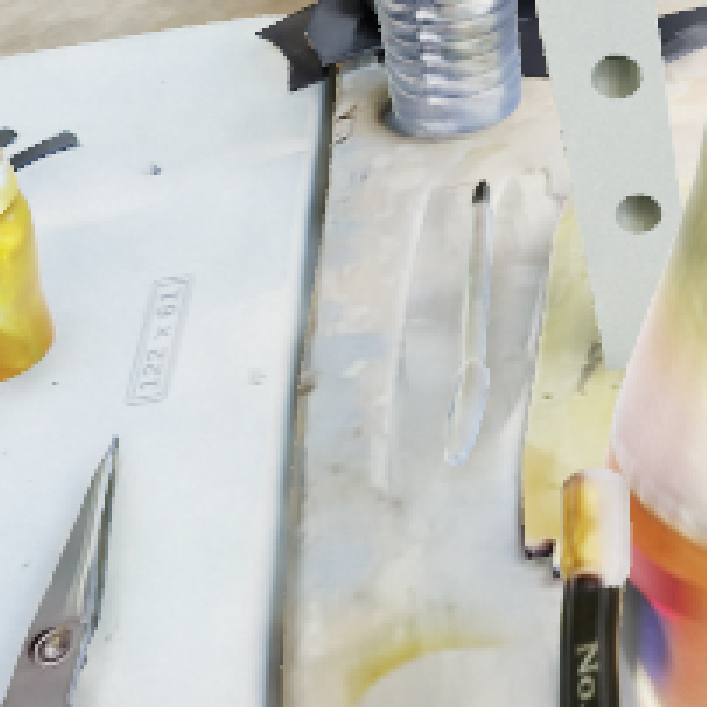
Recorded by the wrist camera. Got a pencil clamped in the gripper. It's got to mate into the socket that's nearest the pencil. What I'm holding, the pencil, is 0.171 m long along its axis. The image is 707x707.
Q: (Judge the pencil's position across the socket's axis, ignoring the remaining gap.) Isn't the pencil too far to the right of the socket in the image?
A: No
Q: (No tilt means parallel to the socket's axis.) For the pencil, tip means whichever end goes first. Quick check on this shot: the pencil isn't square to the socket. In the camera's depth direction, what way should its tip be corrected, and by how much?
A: Away from the camera, 4°
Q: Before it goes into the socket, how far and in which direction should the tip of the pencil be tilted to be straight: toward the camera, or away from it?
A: 4° away from the camera
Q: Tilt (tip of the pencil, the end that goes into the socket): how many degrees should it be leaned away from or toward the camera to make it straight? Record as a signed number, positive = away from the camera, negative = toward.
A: 4°
